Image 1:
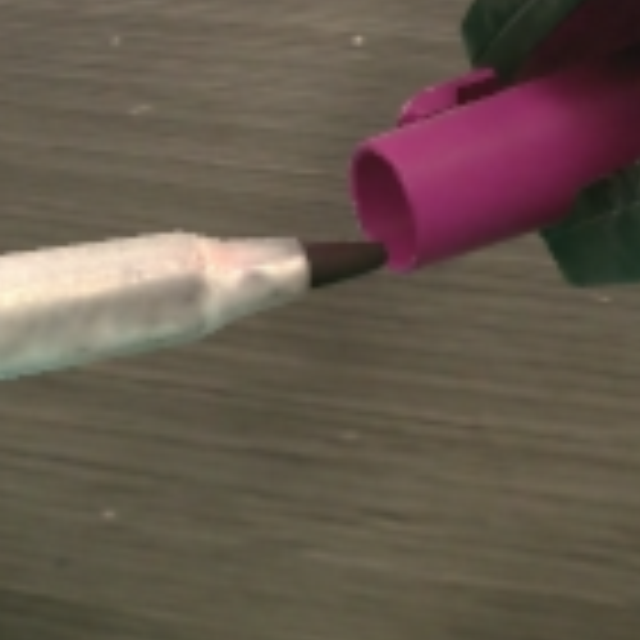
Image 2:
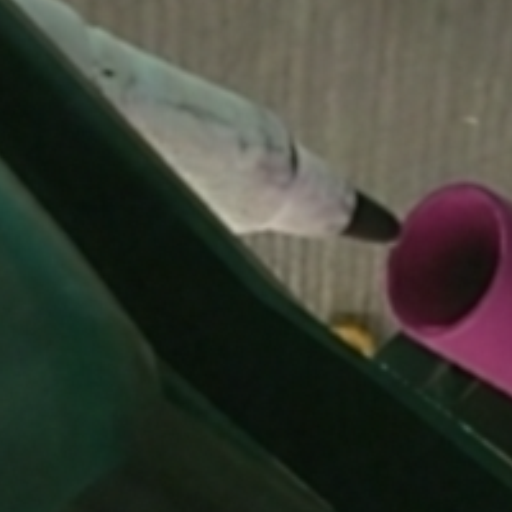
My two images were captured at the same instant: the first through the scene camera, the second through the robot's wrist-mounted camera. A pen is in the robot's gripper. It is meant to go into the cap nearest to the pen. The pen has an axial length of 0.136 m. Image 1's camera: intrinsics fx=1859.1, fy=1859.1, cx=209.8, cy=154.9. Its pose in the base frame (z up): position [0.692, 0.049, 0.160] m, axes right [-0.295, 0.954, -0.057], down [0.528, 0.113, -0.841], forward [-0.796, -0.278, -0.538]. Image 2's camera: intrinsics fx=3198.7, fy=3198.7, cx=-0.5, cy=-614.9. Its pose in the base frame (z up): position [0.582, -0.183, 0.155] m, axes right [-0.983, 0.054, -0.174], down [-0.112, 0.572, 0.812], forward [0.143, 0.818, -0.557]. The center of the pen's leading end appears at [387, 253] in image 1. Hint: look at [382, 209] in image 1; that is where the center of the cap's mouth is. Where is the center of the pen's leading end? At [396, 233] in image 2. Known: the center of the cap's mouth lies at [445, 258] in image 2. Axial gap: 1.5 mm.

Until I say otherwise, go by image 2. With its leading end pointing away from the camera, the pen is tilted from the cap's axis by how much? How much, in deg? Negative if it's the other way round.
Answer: 8

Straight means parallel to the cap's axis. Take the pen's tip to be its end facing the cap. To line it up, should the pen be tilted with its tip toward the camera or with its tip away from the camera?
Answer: Tilt it 8° with its tip toward the camera.
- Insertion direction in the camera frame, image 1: [0.89, -0.29, 0.34]
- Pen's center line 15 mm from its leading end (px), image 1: [202, 283]
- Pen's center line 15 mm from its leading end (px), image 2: [255, 174]

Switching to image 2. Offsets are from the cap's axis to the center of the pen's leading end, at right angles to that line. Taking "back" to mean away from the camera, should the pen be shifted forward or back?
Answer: forward
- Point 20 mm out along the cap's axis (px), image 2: [237, 140]
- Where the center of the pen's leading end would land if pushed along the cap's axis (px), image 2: [411, 241]
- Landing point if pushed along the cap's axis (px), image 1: [404, 247]

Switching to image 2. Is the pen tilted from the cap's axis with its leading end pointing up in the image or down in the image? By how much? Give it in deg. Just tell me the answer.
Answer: 5° up
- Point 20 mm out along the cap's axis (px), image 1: [145, 292]
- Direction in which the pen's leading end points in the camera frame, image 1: [0.93, -0.13, 0.34]

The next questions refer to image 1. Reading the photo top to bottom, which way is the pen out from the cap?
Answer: Toward the bottom

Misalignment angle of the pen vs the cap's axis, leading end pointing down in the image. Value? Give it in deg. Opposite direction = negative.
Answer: 9

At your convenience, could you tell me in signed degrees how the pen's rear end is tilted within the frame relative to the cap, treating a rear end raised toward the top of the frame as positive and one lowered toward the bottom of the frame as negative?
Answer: +9°
